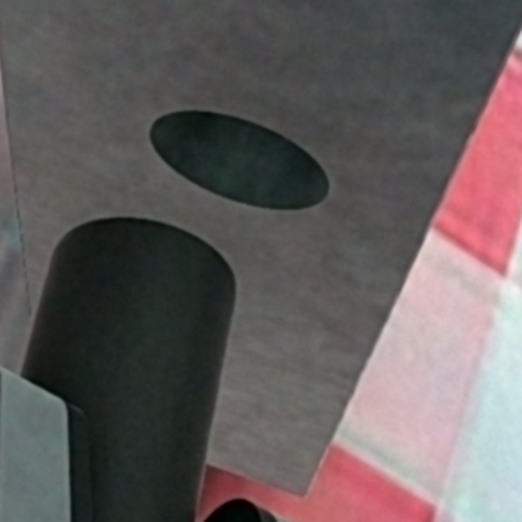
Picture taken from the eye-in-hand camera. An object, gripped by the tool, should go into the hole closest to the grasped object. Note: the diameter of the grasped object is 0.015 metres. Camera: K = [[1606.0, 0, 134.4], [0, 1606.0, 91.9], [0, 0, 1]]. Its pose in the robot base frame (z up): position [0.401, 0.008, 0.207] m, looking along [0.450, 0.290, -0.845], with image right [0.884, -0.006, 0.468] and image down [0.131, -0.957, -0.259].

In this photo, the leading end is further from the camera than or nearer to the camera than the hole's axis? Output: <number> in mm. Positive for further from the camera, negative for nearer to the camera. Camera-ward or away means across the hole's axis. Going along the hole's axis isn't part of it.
-4

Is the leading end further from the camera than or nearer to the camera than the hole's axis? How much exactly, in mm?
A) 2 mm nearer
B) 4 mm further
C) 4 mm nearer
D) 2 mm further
C

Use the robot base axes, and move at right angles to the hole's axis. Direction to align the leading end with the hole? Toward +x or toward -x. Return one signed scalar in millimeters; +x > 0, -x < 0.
5

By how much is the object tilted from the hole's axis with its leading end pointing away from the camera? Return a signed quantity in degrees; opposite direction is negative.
16

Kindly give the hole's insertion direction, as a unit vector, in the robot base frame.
[0.39, 0.92, 0.00]

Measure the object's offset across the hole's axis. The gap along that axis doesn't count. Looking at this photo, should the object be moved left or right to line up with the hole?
It should be moved right.

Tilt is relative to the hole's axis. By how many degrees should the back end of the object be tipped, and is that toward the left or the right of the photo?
7°, toward the left.

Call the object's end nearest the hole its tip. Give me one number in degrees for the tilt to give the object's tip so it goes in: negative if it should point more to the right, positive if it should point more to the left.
-7°

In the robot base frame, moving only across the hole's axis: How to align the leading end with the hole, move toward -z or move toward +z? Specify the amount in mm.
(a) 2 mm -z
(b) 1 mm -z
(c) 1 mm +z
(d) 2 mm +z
a

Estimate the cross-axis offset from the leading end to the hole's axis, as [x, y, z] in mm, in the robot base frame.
[4.8, -2.0, -2.0]

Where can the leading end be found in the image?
(143, 277)

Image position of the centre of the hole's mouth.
(238, 162)

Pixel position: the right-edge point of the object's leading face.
(235, 302)

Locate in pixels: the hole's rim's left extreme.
(150, 129)

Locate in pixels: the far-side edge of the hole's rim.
(223, 197)

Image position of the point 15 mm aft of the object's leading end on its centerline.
(106, 442)

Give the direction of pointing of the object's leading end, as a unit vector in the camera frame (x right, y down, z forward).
[0.18, -0.72, 0.67]

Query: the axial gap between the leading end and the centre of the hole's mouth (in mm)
14 mm

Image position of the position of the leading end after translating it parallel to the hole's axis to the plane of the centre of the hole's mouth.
(200, 126)

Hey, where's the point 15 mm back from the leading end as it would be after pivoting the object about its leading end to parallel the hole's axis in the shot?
(75, 455)
